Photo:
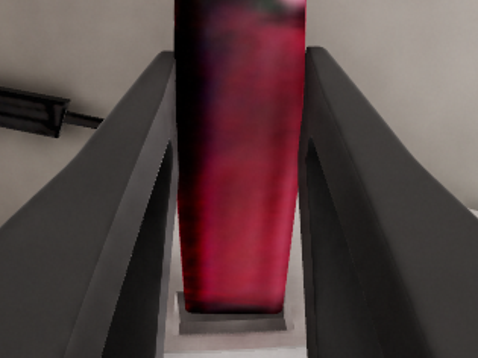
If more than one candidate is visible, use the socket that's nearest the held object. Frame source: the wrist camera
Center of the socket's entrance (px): (232, 310)
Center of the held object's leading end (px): (233, 300)
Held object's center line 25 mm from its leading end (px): (233, 221)
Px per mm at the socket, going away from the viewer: 2.8
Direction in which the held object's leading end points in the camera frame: [-0.03, 0.92, 0.40]
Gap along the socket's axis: 3.3 mm
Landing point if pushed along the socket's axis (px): (234, 310)
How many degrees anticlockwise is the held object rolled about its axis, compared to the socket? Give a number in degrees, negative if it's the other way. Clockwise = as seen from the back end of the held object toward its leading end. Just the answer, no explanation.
-2.7
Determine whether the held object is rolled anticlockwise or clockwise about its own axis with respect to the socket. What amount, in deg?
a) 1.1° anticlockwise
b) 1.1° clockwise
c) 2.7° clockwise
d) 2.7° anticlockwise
c
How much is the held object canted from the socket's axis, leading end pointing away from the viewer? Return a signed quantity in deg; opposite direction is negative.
6.0
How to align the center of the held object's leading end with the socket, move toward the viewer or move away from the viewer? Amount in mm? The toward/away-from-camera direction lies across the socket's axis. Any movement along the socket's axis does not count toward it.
0.2 mm toward
